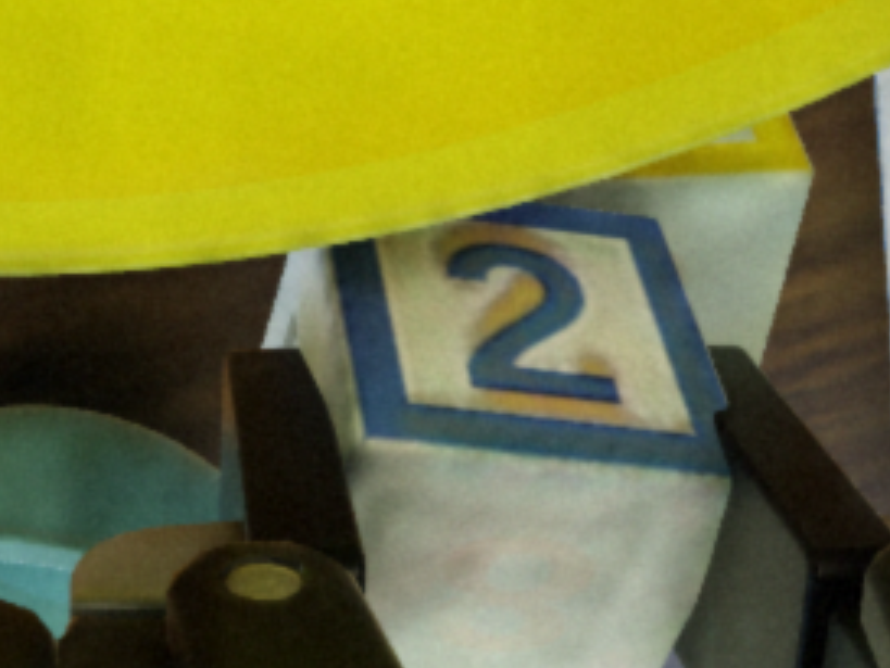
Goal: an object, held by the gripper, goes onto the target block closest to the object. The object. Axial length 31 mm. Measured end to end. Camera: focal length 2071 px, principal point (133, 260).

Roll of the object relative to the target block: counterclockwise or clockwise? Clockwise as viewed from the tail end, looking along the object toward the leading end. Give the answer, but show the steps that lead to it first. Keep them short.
Across its leading end, its midline runs from (270, 307) to (606, 343)
Matched to the target block, that would run from (266, 332) to (613, 318)
So it's rolled about 11° clockwise
Answer: Clockwise
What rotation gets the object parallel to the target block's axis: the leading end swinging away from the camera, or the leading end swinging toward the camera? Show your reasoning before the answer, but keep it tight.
If it were straight, the object would be seen about 46° from end-on
It's seen about 43° from end-on
Its tail end leans 46 - 43 = 3° toward the camera, so its leading end points away from the camera
Answer: Toward
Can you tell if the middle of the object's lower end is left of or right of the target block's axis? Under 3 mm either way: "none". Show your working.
Leading end at (440, 325), target block at (615, 306)
Gap along the axis ≈ 2.4 mm
Pushed straight on, it lands at (435, 306)
Its miss has a component of 173.3 px left
Scale that way ≈ 11.71 px/mm
Offset = 173.3 / 11.71 = 14.8 mm
Answer: Left
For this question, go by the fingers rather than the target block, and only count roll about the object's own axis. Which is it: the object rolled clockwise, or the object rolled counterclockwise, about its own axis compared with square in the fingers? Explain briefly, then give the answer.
Across its leading end, its midline runs from (270, 307) to (606, 343)
Square in the fingers, that would run from (266, 327) to (612, 323)
So it's rolled about 9° clockwise
Answer: Clockwise
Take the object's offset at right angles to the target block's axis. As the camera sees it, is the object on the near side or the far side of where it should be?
the near side
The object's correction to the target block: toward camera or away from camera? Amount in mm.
Away from camera, 5.5 mm.
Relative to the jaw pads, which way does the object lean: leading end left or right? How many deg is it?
0°
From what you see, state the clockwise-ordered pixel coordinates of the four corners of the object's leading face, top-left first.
(310, 167), (664, 209), (553, 464), (234, 432)
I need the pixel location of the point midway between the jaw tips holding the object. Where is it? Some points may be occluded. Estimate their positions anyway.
(470, 455)
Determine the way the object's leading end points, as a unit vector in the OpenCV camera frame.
[-0.03, -0.65, 0.76]
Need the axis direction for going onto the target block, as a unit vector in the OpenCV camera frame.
[-0.05, -0.68, 0.73]
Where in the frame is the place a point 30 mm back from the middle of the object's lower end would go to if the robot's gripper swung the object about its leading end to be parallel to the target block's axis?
(501, 607)
